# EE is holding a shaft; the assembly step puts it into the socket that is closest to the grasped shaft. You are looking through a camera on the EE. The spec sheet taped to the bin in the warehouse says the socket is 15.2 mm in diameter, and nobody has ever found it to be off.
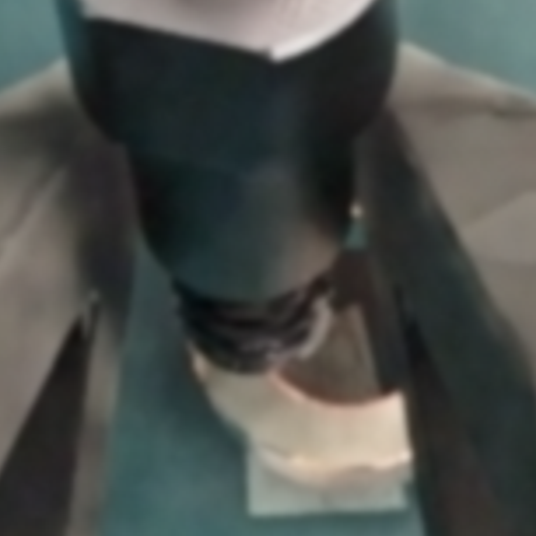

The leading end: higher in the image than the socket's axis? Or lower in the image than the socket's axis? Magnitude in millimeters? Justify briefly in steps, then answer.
Leading end at [256, 313], socket at [348, 308]
Gap along the axis ≈ 3.3 mm
Pushed straight in, it lands at [260, 323]
Its miss has a component of 14.1 px toward the bottom of the picture
Scale that way ≈ 12.61 px/mm
Offset = 14.1 / 12.61 = 1.1 mm
Final answer: 1.1 mm lower
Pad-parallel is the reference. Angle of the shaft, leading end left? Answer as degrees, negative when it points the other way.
1
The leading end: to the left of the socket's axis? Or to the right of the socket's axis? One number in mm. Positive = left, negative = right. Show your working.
Leading end at [256, 313], socket at [348, 308]
Gap along the axis ≈ 3.3 mm
Pushed straight in, it lands at [260, 323]
Its miss has a component of 88.3 px left
Scale that way ≈ 12.98 px/mm
Offset = 88.3 / 12.98 = 6.8 mm
Final answer: 6.8
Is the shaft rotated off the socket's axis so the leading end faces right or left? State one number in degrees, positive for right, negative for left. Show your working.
Leading end at [256, 313]
30 mm back along its center line: [241, 125]
If it were straight, that would be at [221, 197]
The difference has a component of 18.8 px right
At about 15.69 px/mm, that's 18.8 / 15.69 = 1.2 mm
Its back end leans asin(1.2 / 30) = 2° that way, so its leading end points left
Final answer: -2
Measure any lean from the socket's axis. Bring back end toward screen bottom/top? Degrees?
Toward screen bottom, 10°
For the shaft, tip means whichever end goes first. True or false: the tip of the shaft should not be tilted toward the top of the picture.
False
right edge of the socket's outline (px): [448, 307]
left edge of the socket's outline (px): [248, 309]
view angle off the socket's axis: 14 deg
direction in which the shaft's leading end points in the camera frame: [0.00, 0.42, 0.91]
